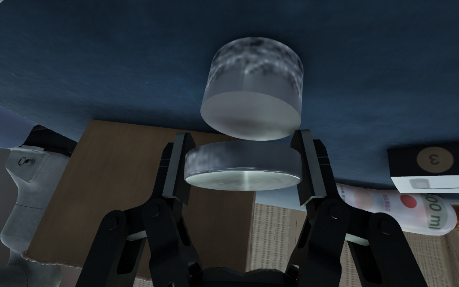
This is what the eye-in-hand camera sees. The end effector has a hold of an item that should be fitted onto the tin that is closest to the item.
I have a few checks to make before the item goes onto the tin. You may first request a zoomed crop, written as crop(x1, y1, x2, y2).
crop(180, 50, 360, 230)
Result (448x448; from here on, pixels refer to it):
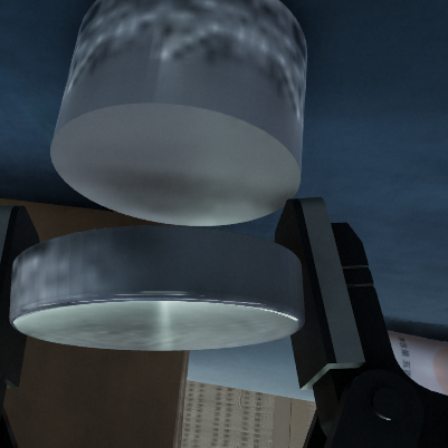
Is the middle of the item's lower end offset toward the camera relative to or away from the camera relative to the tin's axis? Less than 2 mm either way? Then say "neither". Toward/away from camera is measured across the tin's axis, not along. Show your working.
Leading end at (154, 275), tin at (171, 177)
Gap along the axis ≈ 24.7 mm
Pushed straight on, it lands at (169, 177)
Its miss has a component of 0.2 px toward the camera
Scale that way ≈ 1.95 px/mm
Offset = 0.2 / 1.95 = 0.1 mm
Answer: neither
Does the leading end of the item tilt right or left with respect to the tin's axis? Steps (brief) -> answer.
Leading end at (154, 275)
10 mm back along its center line: (154, 321)
If it were straight, that would be at (147, 320)
The difference has a component of 7.1 px right
At about 4.7 px/mm, that's 7.1 / 4.7 = 1.5 mm
Its tail end leans asin(1.5 / 10) = 9° that way, so its leading end points left
Answer: Left
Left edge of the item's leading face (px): (15, 274)
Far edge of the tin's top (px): (163, 223)
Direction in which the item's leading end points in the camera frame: [0.01, -0.94, 0.35]
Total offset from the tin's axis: 0.4 mm
